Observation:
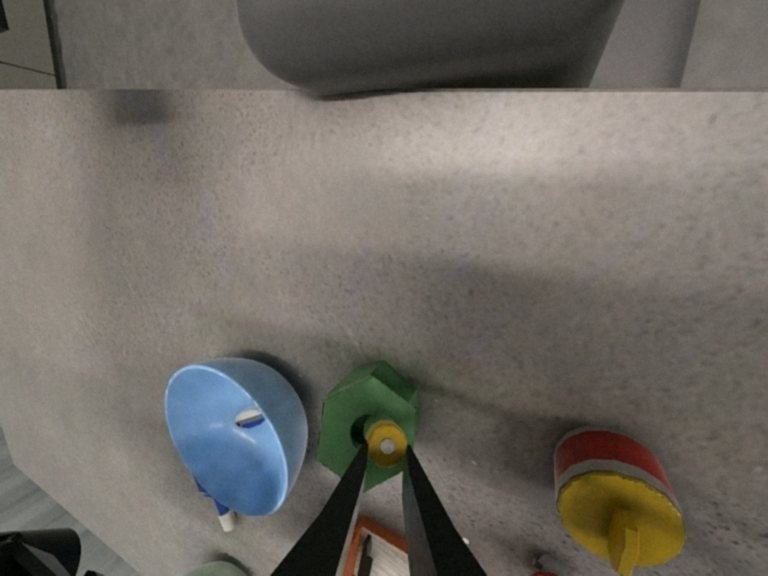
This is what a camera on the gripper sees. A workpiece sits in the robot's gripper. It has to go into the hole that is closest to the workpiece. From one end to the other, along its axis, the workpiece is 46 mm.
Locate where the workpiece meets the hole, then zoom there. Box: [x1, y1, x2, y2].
[330, 380, 430, 480]
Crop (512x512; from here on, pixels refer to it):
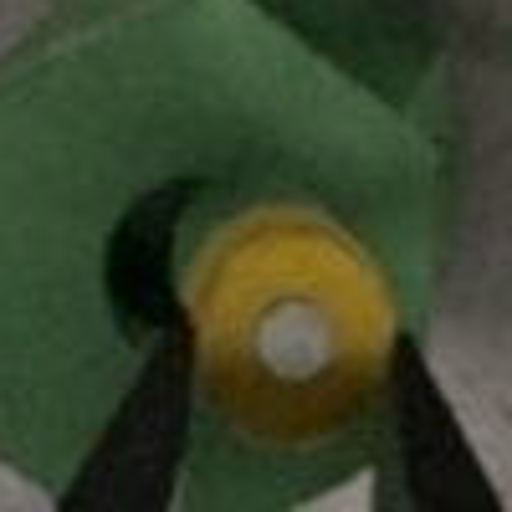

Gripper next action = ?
Swing the workpiece's rear end 2.2 degrees to the right and 2.4 degrees toward the bottom of the picture, pivoting on its leading end. Move the workpiece 5.5 mm to the left and 2.7 mm toward the bottom of the picture. Then slide it straight in.
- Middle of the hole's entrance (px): (194,271)
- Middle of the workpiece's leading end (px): (250,251)
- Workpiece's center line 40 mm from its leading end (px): (288,325)
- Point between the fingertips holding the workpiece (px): (289,343)
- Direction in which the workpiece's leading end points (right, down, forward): [-0.09, 0.26, 0.96]
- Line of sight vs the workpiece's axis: 9.2 degrees

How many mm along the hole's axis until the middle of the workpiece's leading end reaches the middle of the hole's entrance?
Unclear when looking along the axis: probably 0 to 8 mm. A look from the side would help.
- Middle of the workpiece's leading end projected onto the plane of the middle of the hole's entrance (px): (245,242)
